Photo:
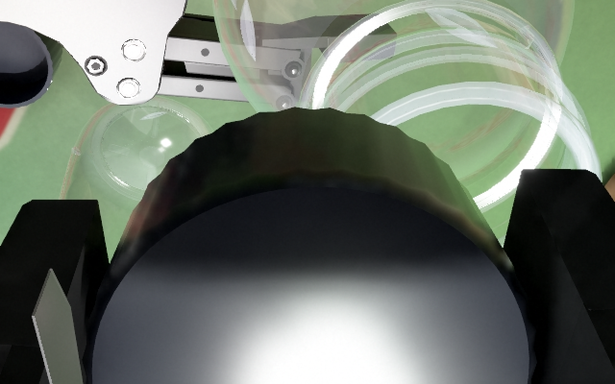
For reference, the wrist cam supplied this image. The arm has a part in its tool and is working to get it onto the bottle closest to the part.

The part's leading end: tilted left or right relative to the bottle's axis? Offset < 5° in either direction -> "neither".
neither
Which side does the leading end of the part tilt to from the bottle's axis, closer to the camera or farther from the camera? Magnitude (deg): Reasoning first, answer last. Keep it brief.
If it were straight, the part would be seen about 44° from end-on
It's seen about 30° from end-on
Its back end leans 44 - 30 = 14° closer to the camera, so its leading end points farther from the camera
So: 14° farther
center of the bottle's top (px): (459, 215)
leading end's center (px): (305, 283)
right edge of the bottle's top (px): (605, 188)
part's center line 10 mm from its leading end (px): (309, 336)
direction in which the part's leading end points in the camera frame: [-0.04, -0.39, 0.92]
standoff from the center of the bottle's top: 7.7 mm
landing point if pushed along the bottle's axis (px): (303, 238)
